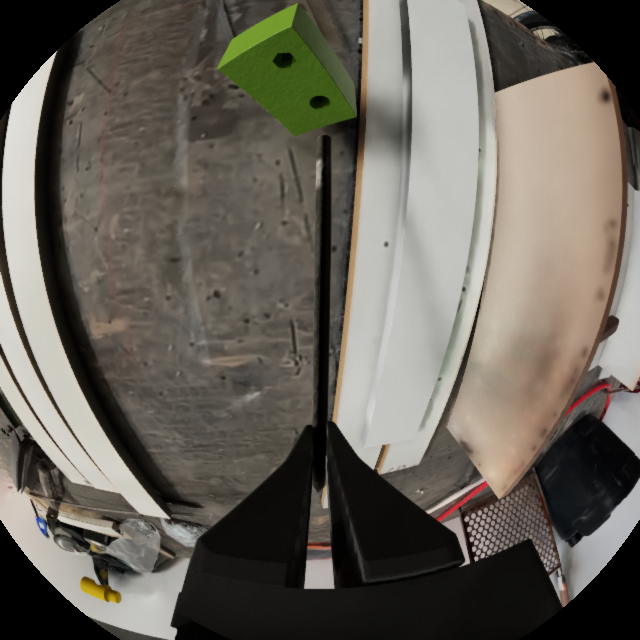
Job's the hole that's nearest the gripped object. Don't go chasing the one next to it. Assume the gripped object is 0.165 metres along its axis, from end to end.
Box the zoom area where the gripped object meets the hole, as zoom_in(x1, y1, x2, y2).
zoom_in(250, 70, 370, 190)
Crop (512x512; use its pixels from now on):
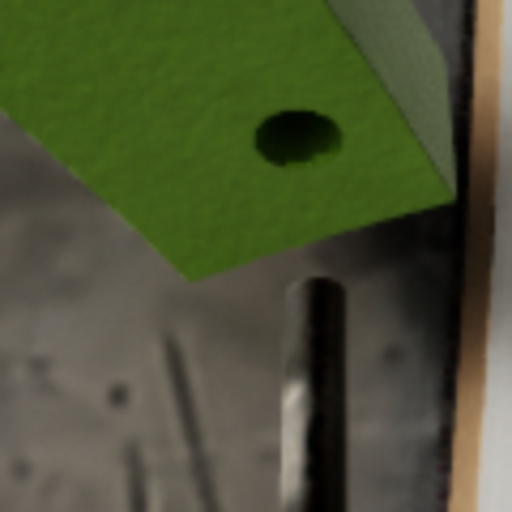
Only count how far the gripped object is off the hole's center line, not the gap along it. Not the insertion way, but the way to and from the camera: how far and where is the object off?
6.2 mm too far from the camera
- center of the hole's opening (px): (298, 140)
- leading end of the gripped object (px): (316, 295)
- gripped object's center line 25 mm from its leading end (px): (313, 476)
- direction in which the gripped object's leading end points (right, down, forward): [0.01, -1.00, -0.01]
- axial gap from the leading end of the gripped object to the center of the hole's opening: 21.1 mm
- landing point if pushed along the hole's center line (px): (318, 176)
